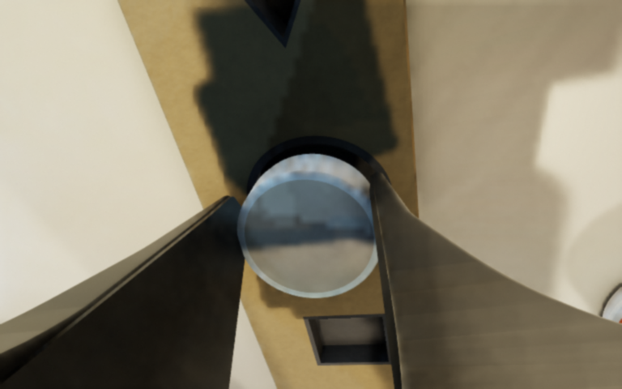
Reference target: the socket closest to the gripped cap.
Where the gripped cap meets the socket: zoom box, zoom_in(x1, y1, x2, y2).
zoom_in(190, 50, 440, 300)
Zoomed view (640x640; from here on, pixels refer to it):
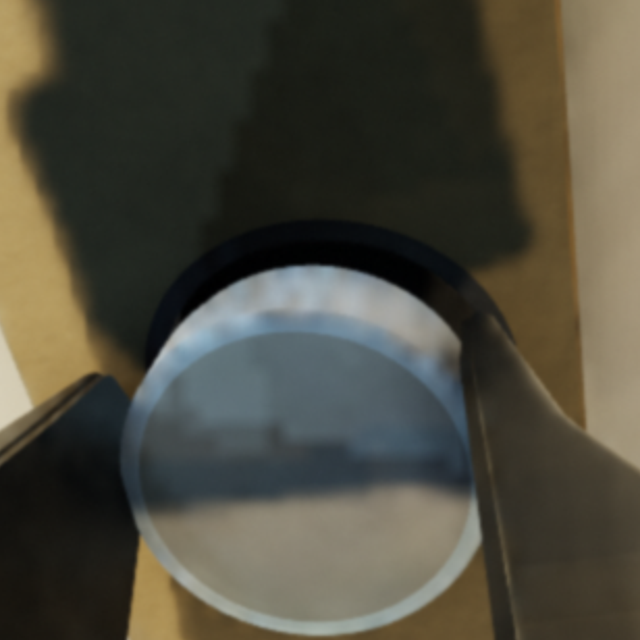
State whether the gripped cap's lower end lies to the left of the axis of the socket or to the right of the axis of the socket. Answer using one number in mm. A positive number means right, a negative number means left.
-0.7
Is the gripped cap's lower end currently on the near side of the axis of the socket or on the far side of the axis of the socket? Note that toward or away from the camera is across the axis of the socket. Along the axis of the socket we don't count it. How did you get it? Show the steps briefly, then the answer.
Leading end at (318,421), socket at (330,386)
Gap along the axis ≈ 10.5 mm
Pushed straight in, it lands at (327,368)
Its miss has a component of 17.2 px to the near side
Scale that way ≈ 6.5 px/mm
Offset = 17.2 / 6.5 = 2.6 mm
Answer: Near side
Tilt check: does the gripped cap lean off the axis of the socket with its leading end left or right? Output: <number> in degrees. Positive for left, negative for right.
-3
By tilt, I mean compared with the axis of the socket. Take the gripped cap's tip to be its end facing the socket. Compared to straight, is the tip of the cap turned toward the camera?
No
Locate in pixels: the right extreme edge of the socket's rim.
(495,412)
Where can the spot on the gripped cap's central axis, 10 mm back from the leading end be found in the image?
(307,464)
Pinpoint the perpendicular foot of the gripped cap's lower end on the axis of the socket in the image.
(322,440)
